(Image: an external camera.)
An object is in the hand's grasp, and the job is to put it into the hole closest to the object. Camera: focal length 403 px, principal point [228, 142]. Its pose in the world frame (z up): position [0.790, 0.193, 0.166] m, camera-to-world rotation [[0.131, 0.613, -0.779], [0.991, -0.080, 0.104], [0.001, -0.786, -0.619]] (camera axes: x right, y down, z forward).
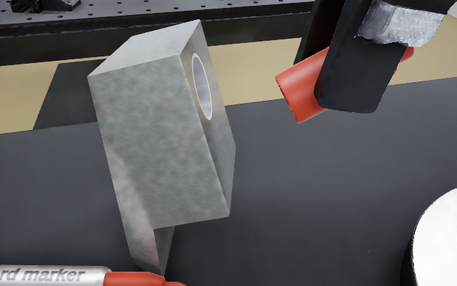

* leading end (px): [286, 100]
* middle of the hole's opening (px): [202, 86]
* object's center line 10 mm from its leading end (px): [312, 86]
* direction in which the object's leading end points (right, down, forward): [-0.88, 0.46, 0.15]
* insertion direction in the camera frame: [-0.97, 0.19, 0.17]
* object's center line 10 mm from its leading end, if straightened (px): [314, 94]
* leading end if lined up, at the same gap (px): [280, 69]
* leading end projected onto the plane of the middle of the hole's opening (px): [205, 117]

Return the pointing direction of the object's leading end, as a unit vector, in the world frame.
[0.05, -0.89, -0.45]

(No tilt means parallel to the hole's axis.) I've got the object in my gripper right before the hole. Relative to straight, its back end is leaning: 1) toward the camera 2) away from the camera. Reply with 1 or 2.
2

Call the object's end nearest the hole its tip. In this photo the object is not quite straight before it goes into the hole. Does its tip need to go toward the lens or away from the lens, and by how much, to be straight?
Away from the lens, 3°

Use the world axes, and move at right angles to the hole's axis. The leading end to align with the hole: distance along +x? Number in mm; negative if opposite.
-11.9

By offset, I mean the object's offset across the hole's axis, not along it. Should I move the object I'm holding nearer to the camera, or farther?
I should move it farther.

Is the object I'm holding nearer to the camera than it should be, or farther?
It's nearer than it should be.

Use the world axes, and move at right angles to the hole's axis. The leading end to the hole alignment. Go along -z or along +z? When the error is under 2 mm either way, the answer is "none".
+z

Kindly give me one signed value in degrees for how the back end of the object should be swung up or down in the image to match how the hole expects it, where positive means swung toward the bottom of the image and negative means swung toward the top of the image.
+16°

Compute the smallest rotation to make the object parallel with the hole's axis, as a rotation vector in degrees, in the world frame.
[-12, 4, -10]
